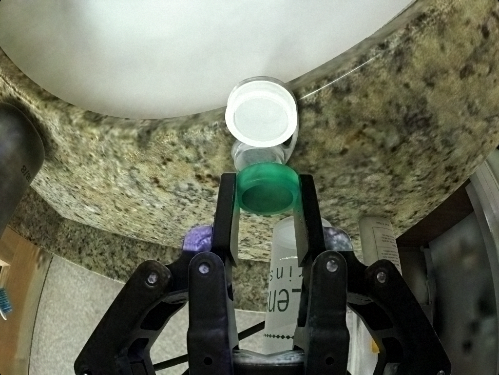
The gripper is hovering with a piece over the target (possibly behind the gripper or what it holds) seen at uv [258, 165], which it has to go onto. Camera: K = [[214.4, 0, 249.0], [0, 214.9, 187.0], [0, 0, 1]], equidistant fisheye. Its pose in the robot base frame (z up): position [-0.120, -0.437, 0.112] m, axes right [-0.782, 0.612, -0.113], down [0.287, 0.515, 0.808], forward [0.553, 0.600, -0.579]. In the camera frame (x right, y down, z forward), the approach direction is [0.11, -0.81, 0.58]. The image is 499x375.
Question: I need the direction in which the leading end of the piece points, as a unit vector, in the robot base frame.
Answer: [0.07, -0.04, -1.00]

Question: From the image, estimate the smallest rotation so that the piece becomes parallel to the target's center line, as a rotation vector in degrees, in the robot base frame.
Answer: [2, 4, 0]

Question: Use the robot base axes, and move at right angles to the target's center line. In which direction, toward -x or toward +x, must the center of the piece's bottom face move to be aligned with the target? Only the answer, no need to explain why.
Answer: +x

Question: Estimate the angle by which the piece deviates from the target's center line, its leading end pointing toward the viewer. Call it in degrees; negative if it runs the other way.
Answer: -1

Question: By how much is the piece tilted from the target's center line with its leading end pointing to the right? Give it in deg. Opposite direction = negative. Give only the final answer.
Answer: -5

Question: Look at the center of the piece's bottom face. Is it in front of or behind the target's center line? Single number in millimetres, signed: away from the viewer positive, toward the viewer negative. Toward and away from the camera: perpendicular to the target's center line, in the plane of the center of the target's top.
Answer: -4
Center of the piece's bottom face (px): x=267, y=183
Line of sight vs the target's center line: 49°
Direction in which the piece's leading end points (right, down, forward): [0.03, -0.80, 0.59]
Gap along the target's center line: 14 mm
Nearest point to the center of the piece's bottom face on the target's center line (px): x=256, y=187
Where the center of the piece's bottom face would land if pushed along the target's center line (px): x=268, y=161
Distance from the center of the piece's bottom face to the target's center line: 6 mm
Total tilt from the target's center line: 5°
